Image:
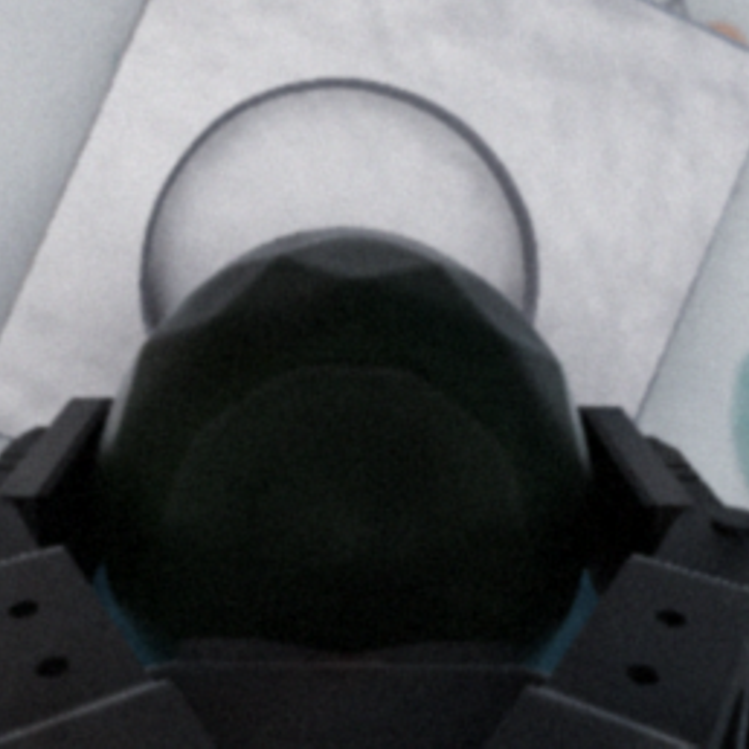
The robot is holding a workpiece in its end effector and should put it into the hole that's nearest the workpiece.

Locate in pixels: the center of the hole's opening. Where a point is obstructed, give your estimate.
[342, 279]

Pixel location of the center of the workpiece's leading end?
[345, 429]

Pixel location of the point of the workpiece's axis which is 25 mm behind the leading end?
[345, 459]

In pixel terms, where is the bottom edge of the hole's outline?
[342, 480]

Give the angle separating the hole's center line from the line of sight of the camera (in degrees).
4

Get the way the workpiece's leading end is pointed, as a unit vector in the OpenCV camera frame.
[-0.01, -0.05, 1.00]

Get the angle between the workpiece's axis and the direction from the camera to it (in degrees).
12

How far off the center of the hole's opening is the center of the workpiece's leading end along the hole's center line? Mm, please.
Hard to tell from nearly end-on: roughly 0 to 18 mm. A side view would help.

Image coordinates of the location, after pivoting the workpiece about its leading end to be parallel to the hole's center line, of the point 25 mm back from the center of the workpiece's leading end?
[357, 454]

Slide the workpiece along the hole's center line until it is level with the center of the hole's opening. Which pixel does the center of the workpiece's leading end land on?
[342, 423]

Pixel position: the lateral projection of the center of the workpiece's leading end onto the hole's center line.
[344, 279]

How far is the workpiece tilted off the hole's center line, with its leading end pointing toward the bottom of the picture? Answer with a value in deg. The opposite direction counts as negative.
-2

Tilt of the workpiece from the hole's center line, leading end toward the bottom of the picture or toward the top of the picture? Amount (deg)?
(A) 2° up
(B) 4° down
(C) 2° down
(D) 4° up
A

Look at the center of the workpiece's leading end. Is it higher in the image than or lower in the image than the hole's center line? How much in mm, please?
29 mm lower

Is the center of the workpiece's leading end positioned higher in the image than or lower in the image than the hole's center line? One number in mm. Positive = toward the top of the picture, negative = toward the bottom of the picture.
-29
